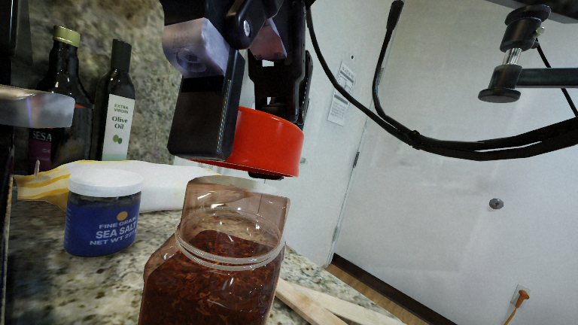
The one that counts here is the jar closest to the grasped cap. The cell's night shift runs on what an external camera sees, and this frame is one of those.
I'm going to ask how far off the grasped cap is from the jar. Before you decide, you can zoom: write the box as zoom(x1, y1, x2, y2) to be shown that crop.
zoom(100, 65, 360, 325)
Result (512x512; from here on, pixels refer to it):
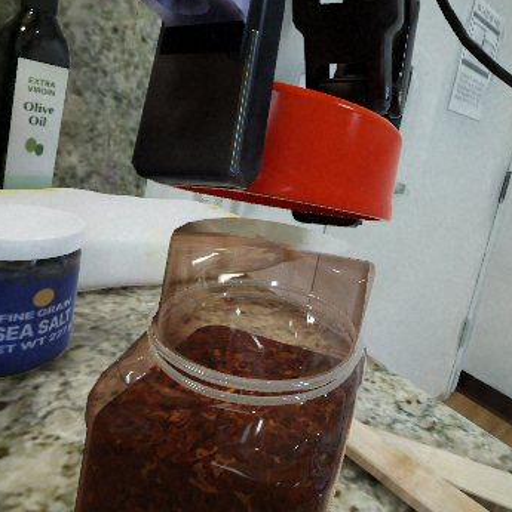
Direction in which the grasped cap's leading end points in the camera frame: [-0.16, 0.98, -0.12]
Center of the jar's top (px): (279, 246)
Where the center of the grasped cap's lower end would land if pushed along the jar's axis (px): (268, 247)
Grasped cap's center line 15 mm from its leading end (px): (288, 146)
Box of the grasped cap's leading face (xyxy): [151, 180, 390, 225]
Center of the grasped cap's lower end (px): (277, 205)
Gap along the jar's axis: 10.9 mm
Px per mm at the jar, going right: 4.0
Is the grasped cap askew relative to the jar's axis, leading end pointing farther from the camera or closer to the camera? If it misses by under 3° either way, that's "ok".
Closer
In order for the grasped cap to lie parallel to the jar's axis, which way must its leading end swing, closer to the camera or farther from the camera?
Farther
